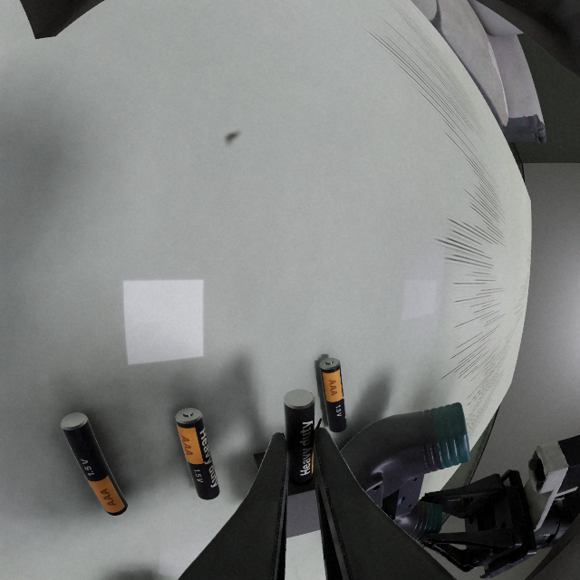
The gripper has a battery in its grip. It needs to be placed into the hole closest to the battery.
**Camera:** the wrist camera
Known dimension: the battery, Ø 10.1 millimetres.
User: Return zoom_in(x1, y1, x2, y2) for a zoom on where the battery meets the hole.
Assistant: zoom_in(250, 360, 380, 490)
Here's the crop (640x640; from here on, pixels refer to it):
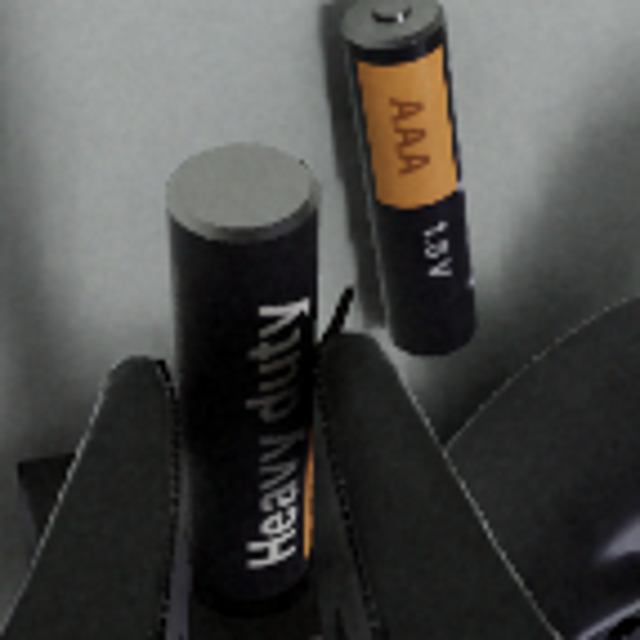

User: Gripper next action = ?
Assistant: Swing the battery's rear end 9° farther from the camera, pivoting on its leading end. Then slide it straight in.

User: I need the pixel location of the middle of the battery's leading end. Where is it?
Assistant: [249, 562]

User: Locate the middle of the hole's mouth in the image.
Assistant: [248, 574]

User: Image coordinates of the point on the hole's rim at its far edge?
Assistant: [249, 532]

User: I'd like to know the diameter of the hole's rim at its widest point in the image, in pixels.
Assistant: 127

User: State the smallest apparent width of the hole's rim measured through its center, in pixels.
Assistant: 85

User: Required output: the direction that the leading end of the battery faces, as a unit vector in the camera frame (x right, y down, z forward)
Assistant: [0.03, 0.95, 0.32]

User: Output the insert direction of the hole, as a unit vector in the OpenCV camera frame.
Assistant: [0.02, 0.99, 0.16]

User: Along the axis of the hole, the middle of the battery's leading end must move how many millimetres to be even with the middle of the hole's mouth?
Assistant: 1 mm

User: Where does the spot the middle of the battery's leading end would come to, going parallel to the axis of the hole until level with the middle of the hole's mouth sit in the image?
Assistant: [248, 572]

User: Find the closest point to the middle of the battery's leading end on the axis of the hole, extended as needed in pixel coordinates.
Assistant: [249, 564]
